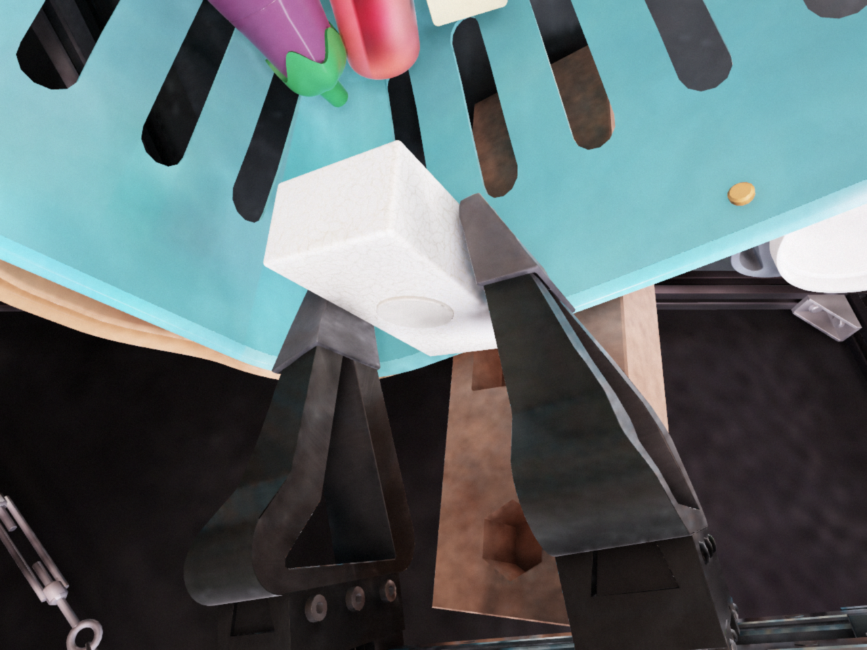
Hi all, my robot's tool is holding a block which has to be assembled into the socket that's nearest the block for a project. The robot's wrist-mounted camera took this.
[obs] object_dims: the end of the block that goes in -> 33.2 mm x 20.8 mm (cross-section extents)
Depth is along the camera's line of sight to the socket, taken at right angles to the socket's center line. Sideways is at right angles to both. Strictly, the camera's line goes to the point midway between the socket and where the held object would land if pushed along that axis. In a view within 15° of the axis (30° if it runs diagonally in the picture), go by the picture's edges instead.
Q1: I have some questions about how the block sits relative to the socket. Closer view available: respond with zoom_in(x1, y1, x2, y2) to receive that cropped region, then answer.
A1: zoom_in(190, 30, 600, 440)
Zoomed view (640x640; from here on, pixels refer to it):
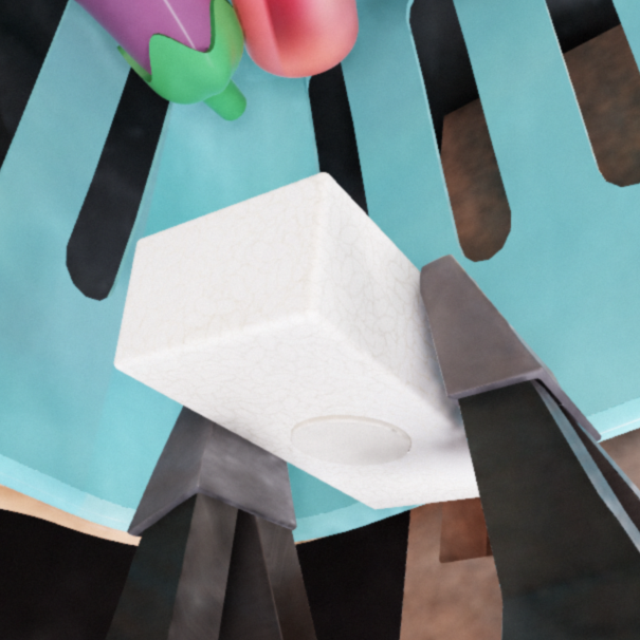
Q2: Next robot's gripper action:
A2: Swing the block's back end 8.9° away from the camera, pivoting on its leading end. Move the block 2 mm down in the image and 4 mm towards the camera. Then guide it straight in.
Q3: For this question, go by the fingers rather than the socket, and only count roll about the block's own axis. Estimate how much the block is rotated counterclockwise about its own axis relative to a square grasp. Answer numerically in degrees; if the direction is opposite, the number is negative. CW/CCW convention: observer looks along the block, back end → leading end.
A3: -11.7
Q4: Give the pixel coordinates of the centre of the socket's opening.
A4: (510, 504)
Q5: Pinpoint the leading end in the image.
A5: (450, 451)
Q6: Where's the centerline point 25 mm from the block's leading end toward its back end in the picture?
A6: (384, 401)
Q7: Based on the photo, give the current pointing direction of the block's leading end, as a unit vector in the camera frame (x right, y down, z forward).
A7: [0.51, 0.33, 0.79]
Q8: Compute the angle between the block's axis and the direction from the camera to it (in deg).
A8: 33.9
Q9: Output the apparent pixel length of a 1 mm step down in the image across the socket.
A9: 4.8
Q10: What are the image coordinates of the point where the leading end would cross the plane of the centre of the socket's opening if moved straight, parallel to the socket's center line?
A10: (503, 490)
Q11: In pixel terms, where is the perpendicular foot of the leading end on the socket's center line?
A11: (456, 465)
